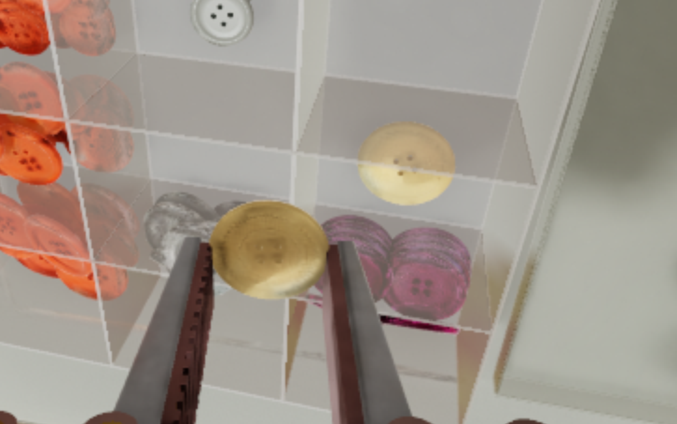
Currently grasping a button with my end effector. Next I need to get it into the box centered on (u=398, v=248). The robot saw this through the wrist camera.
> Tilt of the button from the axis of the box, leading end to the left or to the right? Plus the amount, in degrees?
8.7° left

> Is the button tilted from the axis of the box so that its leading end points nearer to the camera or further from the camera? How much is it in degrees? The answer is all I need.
4.2° further

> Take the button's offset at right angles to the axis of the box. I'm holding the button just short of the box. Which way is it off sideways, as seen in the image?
Left.

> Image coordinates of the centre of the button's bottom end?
(269, 247)

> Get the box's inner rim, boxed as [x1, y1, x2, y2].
[289, 154, 535, 331]

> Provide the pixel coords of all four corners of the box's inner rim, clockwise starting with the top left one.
(296, 154), (535, 188), (491, 331), (289, 295)

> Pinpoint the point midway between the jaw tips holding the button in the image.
(268, 277)

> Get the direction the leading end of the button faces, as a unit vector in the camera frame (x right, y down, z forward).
[0.05, -0.49, 0.87]

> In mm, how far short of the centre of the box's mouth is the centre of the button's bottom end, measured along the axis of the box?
7.6 mm

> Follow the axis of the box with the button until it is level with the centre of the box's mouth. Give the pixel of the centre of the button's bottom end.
(276, 228)
